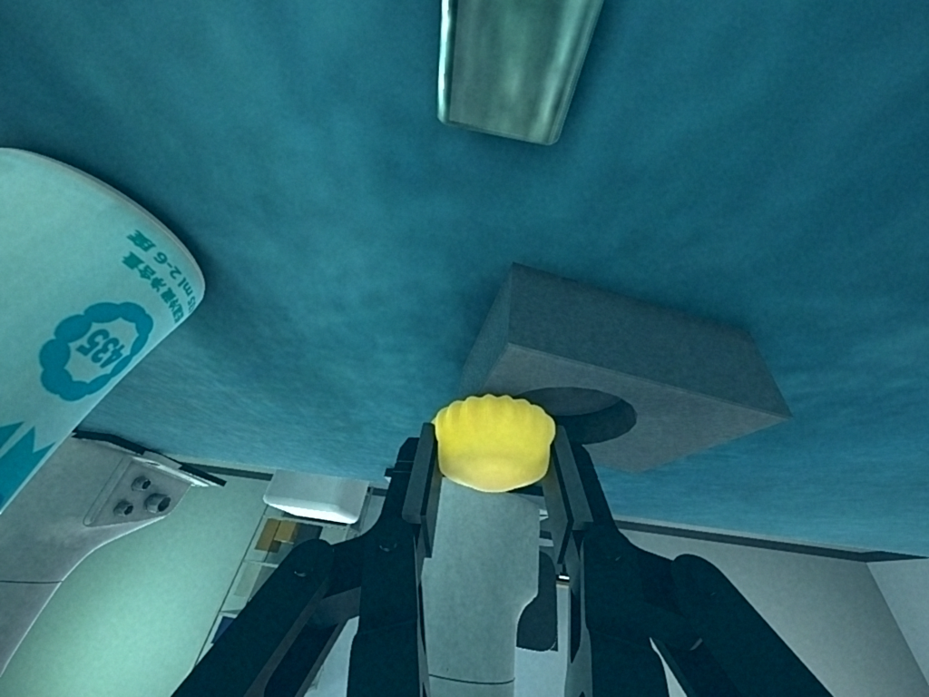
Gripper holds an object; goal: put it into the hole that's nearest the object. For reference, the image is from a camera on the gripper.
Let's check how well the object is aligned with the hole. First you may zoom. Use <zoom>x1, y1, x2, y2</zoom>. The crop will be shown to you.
<zoom>310, 220, 710, 620</zoom>
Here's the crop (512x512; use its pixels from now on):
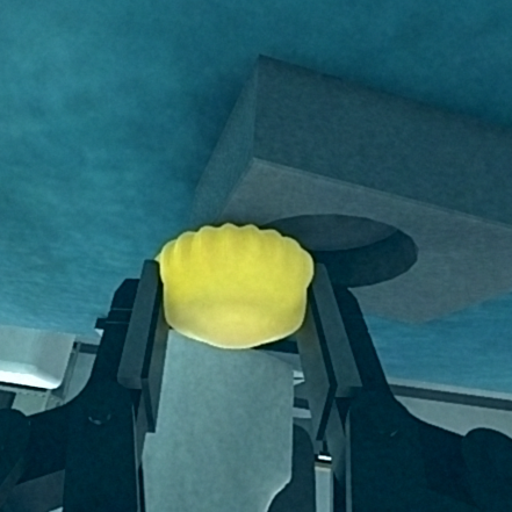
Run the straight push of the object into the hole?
Not yet. Tilt the object's rear end 6° left and 5° away from the camera, pivoting on its leading end. Shift the object 2.61 cm right and 0.15 cm toward the camera. Then push it straight in.
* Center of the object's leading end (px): (232, 262)
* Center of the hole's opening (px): (323, 257)
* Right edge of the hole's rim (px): (416, 262)
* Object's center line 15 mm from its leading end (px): (233, 311)
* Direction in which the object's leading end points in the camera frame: [0.05, -0.74, 0.67]
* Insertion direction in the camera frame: [0.13, -0.80, 0.59]
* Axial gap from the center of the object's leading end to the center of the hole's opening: 0.27 cm
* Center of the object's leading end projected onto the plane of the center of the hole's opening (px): (233, 254)
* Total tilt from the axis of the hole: 7°
